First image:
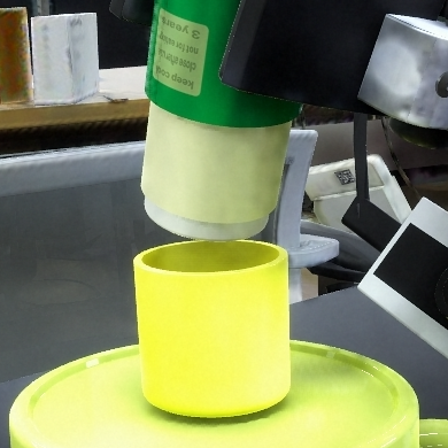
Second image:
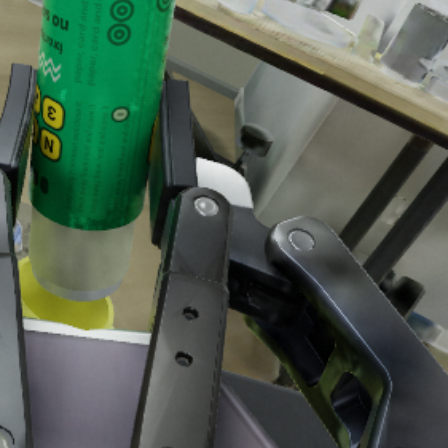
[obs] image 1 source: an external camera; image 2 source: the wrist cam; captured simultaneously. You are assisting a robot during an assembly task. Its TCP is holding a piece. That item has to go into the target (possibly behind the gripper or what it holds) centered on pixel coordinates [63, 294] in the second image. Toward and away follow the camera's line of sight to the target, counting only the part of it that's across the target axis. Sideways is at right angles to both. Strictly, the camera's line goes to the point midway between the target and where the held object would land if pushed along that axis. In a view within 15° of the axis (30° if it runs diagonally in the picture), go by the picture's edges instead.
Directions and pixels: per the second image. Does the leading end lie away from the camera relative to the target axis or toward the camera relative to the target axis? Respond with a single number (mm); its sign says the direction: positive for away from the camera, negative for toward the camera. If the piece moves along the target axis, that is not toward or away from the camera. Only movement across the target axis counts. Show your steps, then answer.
The second image: leading end at [76, 271], target at [63, 294]
The first image: leading end at [205, 213], target at [210, 255]
Let g be the gap along the axis, d the offset away from the second image's camera, and s the offset to the right in the second image
s ≈ 0.2 mm
In the second image it looks 7.2 mm out along the axis: 0.79 g + 0.61 d = 7.2
In the first image it looks -0.6 mm across the axis (right is positive): -0.96 d - 0.27 s = -0.6
Solving: g = 8.7 mm, d = 0.6 mm
Answer: 0.6
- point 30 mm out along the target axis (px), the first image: [204, 105]
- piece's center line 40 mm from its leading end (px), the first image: [234, 17]
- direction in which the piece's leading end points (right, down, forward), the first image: [-0.09, 0.86, 0.50]
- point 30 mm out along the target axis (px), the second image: [108, 213]
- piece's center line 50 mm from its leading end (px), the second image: [95, 109]
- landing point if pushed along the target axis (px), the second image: [64, 293]
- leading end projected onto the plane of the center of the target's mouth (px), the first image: [207, 256]
